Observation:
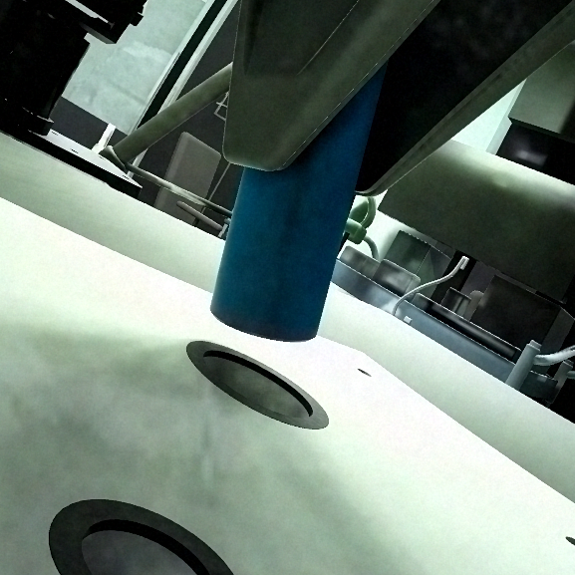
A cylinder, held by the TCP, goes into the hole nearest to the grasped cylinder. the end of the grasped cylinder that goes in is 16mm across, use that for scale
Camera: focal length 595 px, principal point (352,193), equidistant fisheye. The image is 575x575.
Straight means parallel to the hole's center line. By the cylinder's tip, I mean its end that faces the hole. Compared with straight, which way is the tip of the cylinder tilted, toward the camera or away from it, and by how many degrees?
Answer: Away from the camera, 4°
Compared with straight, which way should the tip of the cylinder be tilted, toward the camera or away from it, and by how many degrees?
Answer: Toward the camera, 4°
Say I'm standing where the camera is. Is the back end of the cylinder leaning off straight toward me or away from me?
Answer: Toward
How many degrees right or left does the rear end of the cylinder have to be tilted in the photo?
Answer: 14° right.
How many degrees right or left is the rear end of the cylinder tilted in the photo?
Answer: 14° left.
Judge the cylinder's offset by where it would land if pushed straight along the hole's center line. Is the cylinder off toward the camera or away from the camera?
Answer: away from the camera
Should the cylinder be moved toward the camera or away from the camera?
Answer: toward the camera
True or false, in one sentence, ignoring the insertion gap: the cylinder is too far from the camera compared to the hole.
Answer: True, it is too far from the camera.
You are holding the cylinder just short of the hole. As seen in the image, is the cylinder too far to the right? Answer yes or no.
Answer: No
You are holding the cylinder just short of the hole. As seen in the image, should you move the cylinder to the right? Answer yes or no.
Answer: Yes
